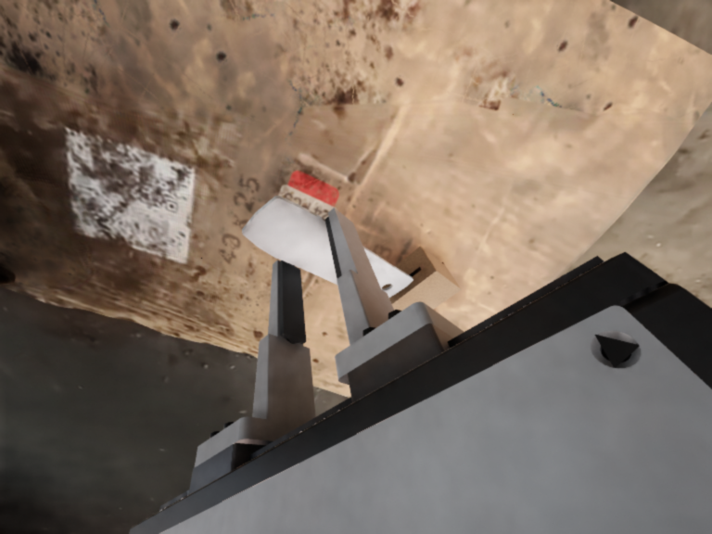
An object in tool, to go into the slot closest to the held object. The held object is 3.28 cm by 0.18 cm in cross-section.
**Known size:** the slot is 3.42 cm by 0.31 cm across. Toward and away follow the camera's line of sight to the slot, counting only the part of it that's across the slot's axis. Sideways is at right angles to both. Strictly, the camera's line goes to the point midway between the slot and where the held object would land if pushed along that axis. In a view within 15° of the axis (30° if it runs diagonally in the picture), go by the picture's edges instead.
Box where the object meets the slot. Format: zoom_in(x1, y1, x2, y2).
zoom_in(230, 180, 430, 380)
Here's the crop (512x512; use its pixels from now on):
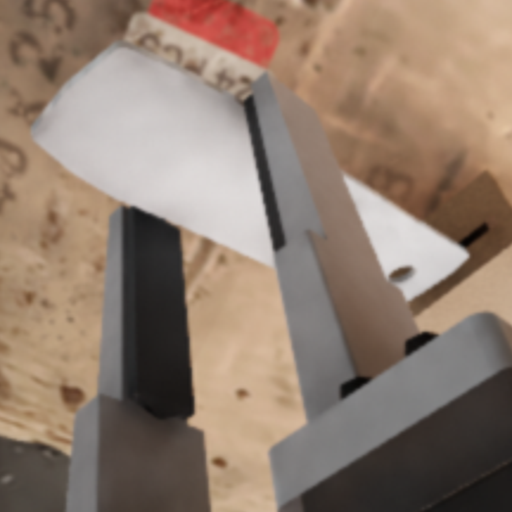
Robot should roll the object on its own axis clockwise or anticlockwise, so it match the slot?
anticlockwise
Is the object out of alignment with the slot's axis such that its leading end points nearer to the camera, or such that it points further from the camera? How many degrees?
further, 7 degrees
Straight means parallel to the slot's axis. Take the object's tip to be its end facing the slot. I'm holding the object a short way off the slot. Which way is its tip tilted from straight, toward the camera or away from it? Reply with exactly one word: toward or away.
away
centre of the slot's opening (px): [441, 261]
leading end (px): [425, 287]
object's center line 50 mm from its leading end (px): [324, 231]
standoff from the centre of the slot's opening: 3 mm
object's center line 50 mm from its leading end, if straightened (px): [307, 223]
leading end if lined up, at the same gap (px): [435, 257]
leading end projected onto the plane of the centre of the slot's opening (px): [432, 290]
